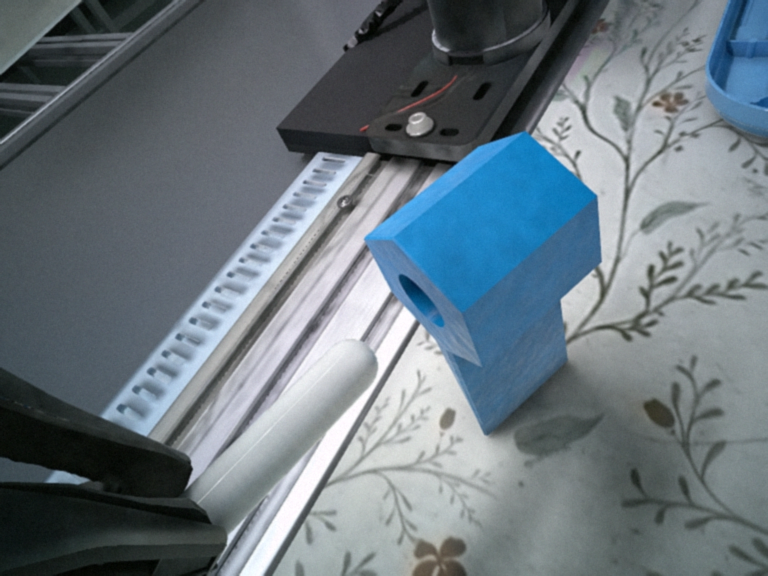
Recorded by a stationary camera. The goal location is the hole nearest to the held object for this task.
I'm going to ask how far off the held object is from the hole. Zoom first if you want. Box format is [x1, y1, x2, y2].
[150, 180, 490, 520]
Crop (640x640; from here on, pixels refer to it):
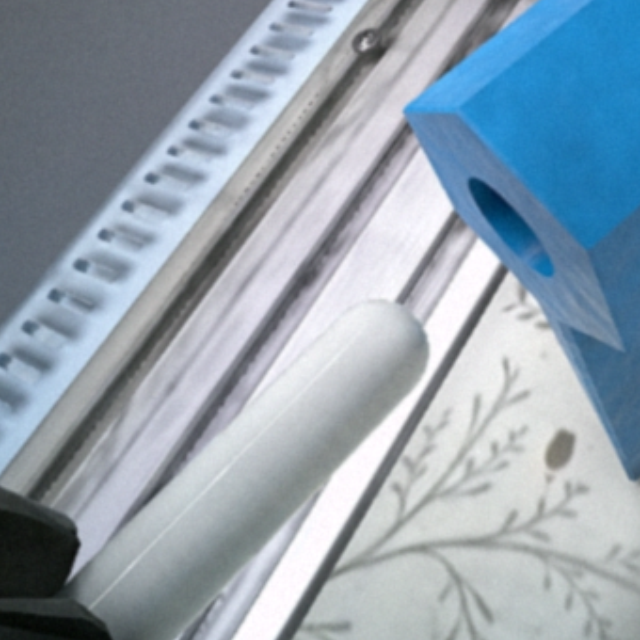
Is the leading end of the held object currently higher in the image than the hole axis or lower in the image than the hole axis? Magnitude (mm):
Lower, 0.6 mm
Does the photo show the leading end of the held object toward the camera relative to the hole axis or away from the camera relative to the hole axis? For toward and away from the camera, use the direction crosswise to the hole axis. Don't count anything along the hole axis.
Toward
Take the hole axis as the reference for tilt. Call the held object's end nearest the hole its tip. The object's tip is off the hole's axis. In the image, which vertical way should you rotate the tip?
Down
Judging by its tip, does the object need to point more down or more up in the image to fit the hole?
down
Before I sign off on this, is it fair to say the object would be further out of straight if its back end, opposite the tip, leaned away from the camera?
Yes
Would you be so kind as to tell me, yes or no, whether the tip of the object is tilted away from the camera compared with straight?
No
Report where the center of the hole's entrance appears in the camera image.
(510, 227)
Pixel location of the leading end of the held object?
(414, 314)
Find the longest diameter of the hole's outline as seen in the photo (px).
128 px
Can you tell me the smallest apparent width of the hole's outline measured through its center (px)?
30 px
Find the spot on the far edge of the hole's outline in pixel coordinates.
(499, 236)
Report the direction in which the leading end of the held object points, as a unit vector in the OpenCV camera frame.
[0.70, -0.70, 0.10]
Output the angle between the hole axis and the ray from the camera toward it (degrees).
77°
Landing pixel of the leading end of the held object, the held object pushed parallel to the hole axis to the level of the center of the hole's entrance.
(516, 227)
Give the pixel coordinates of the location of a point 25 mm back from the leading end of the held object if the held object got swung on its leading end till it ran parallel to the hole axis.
(259, 445)
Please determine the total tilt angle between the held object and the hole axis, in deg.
8°
